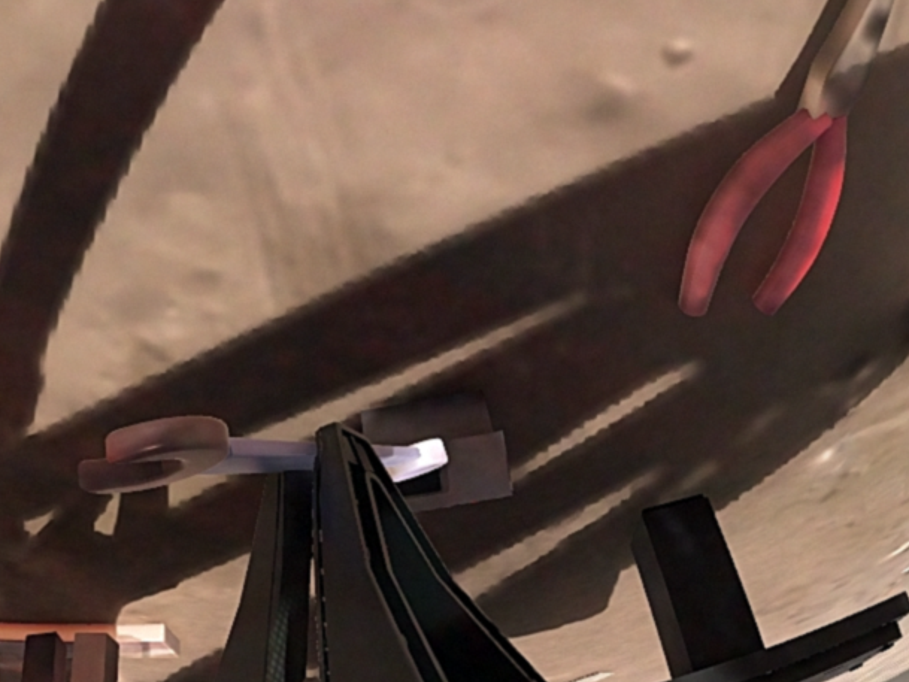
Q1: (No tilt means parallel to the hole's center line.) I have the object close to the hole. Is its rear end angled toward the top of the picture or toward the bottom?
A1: Bottom

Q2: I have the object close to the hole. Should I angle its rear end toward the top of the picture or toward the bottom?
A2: Top

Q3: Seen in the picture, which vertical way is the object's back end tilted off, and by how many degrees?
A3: Down, 4°

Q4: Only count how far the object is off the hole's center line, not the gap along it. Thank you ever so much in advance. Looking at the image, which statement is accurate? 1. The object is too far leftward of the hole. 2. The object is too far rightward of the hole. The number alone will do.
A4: 2

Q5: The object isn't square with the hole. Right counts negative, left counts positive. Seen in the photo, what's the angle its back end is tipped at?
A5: 20°

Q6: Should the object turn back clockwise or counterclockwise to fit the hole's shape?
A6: clockwise

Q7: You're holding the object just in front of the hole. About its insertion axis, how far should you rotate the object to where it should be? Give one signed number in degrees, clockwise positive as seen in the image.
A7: +11°

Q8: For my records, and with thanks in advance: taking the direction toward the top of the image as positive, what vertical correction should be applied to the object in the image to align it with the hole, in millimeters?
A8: -6.0 mm
